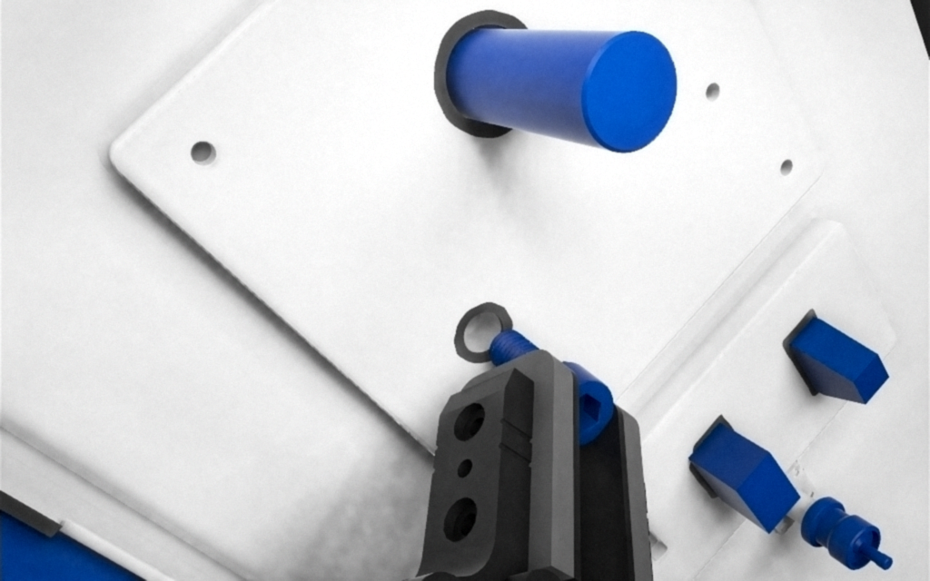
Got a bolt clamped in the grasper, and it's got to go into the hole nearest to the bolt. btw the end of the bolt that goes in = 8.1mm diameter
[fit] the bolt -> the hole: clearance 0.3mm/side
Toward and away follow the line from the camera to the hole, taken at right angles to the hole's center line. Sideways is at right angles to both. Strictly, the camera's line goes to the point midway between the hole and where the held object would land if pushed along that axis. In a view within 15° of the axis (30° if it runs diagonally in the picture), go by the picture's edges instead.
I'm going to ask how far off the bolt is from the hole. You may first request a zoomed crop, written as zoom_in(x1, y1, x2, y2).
zoom_in(440, 280, 570, 410)
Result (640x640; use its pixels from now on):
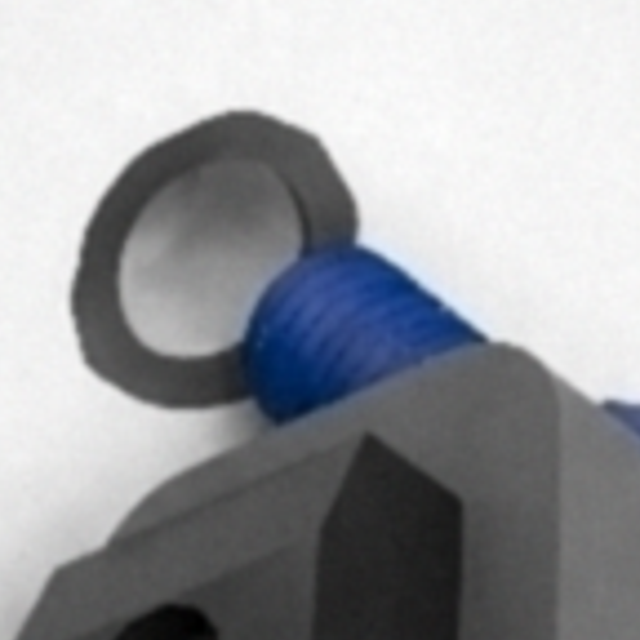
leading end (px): [328, 337]
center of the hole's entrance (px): [216, 263]
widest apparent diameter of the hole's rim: 220 px
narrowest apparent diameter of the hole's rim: 179 px
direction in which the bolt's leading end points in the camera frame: [-0.41, -0.33, 0.85]
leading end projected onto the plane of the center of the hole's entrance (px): [315, 327]
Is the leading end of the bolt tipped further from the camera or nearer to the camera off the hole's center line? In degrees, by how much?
0°
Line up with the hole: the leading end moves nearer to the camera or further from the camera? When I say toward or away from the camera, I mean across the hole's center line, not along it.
nearer
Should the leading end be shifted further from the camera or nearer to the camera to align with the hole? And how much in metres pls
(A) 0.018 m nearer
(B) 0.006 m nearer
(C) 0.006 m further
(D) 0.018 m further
B
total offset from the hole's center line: 0.006 m
